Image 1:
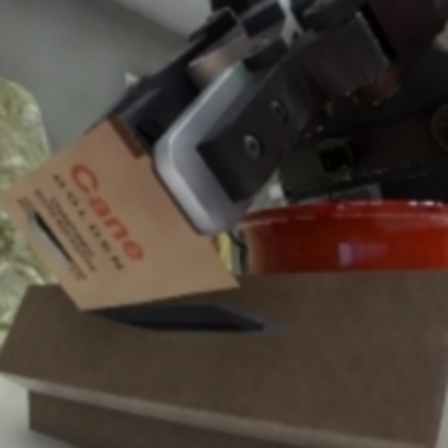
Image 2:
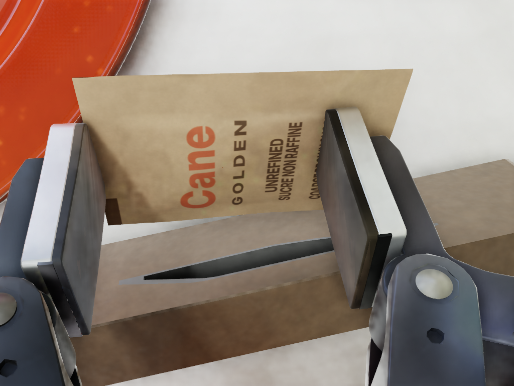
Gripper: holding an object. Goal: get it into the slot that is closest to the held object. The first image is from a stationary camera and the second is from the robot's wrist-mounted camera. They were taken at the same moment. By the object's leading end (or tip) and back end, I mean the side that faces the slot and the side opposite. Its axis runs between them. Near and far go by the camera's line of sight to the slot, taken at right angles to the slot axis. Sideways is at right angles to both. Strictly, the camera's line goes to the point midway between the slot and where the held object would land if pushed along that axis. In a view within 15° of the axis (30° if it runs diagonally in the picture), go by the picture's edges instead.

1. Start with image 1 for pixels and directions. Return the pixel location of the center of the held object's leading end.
[146, 301]
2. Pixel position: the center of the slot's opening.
[157, 317]
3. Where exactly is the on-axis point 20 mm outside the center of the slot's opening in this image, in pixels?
[109, 282]
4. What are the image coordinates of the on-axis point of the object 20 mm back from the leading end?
[98, 238]
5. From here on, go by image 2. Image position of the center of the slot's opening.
[277, 253]
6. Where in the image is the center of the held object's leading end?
[241, 215]
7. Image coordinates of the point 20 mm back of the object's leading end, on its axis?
[244, 157]
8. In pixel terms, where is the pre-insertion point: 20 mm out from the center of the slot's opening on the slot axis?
[265, 184]
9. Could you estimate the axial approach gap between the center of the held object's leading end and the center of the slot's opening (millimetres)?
12.4 mm
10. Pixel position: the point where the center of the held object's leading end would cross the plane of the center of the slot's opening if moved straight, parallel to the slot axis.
[250, 256]
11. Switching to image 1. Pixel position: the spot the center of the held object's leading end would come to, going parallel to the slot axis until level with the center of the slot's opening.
[174, 322]
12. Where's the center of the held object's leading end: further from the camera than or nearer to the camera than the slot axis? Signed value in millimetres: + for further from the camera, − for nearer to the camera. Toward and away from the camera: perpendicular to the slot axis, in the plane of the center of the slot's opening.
-6.9
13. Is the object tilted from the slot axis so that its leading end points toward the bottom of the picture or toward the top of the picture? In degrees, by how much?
Down, 15.8°
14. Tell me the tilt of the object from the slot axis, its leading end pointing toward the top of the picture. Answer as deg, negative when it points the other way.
-15.8
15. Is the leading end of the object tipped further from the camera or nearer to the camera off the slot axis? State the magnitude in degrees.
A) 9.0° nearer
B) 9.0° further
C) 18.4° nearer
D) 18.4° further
C
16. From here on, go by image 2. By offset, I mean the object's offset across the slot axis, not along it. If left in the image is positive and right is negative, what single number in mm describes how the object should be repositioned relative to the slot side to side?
-7.0 mm
